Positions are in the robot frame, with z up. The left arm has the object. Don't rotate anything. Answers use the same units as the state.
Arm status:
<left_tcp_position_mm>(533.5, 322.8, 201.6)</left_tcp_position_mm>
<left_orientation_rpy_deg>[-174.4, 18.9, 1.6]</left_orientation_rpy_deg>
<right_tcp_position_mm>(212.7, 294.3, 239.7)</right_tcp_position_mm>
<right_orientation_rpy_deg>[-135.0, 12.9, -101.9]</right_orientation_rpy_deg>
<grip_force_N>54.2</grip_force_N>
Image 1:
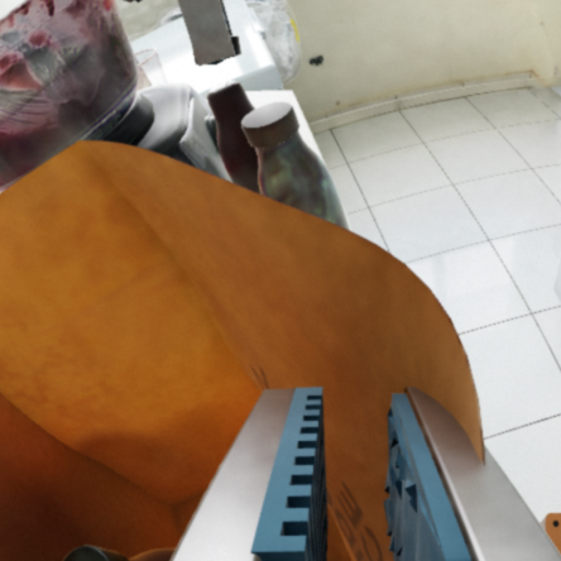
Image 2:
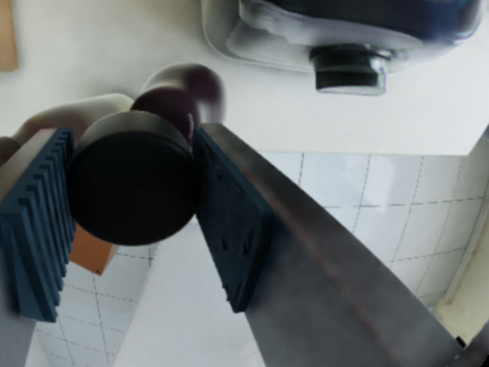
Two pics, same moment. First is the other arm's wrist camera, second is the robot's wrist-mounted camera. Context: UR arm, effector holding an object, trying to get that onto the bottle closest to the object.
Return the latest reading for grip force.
54.2 N
